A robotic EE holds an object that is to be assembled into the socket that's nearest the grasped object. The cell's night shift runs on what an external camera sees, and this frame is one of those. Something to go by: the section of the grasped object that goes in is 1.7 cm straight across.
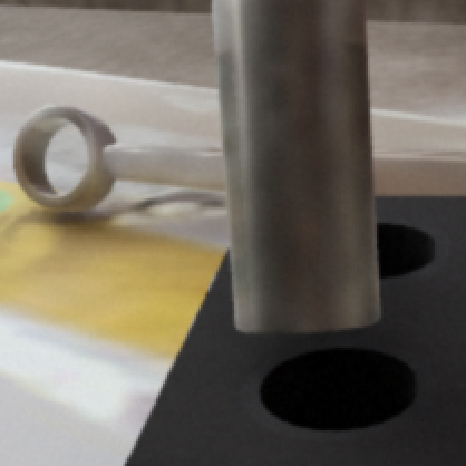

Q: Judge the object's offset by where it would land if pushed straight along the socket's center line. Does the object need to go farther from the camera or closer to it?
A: Closer to the camera, by 4.6 mm.
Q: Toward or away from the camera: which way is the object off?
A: Away from the camera
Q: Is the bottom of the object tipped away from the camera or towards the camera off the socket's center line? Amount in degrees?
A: 22° towards
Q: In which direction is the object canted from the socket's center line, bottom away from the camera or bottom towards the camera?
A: towards
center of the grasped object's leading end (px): x=307, y=325
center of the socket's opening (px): x=339, y=387
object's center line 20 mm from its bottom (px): x=299, y=148
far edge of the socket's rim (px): x=335, y=347
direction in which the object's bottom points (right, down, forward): [0.05, 0.98, 0.21]
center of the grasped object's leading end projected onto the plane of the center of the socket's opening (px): x=310, y=368
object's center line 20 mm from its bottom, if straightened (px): x=296, y=160
